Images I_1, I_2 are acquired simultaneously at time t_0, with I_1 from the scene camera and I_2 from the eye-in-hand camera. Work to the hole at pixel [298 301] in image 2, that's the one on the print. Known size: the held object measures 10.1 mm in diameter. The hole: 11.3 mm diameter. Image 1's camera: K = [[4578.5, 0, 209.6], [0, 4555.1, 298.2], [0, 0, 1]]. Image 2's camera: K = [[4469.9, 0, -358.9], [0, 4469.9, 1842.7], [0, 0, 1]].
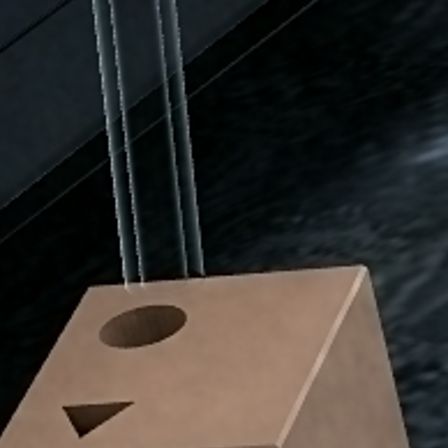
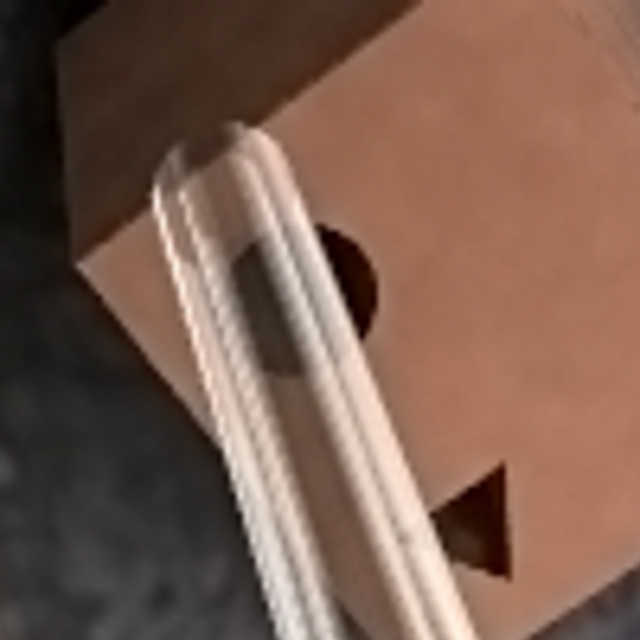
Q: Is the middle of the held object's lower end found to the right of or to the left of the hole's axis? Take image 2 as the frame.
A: Left
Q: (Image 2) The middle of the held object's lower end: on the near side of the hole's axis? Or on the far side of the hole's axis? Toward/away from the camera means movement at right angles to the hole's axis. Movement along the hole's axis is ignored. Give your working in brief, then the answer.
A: Image 2: leading end at [223, 197], hole at [298, 301]
Image 1: leading end at [164, 282], hole at [142, 326]
Let g be the gap along the axis, d the offset away from image 2's camera, and s the offset to the right in image 2
s ≈ -4.1 mm
In image 2 it looks -8.0 mm out along the axis: 0.41 g + 0.91 d + 0.01 s = -8.0
In image 1 it looks 4.7 mm out along the axis: 0.9 g - 0.29 d - 0.32 s = 4.7
Solving: g = 0.8 mm, d = -9.1 mm
So: Near side
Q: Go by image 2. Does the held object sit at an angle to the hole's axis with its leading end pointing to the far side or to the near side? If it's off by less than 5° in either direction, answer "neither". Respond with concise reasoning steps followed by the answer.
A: Leading end at [223, 197]
50 mm back along its center line: [301, 421]
If it were straight, that would be at [269, 522]
The difference has a component of 90.0 px to the near side
At about 14.94 px/mm, that's 90.0 / 14.94 = 6.0 mm
Its back end leans asin(6.0 / 50) = 7° that way, so its leading end points to the far side
So: Far side
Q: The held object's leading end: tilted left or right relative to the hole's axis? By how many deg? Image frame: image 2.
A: Left, 3°
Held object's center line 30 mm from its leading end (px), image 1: [140, 63]
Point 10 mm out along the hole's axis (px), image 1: [124, 256]
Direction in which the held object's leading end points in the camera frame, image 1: [0.10, 0.92, 0.39]
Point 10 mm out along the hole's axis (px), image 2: [308, 361]
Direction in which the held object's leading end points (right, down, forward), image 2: [0.01, -0.58, 0.82]
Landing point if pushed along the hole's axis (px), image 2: [222, 192]
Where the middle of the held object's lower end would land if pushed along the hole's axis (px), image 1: [166, 288]
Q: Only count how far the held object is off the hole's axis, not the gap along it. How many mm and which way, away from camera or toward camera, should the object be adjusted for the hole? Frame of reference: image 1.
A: 9.1 mm toward the camera.
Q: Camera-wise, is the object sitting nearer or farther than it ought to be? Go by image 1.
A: farther
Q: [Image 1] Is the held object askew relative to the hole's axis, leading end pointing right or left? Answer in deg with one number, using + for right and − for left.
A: -7
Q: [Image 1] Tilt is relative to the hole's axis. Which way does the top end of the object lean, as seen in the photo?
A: Right
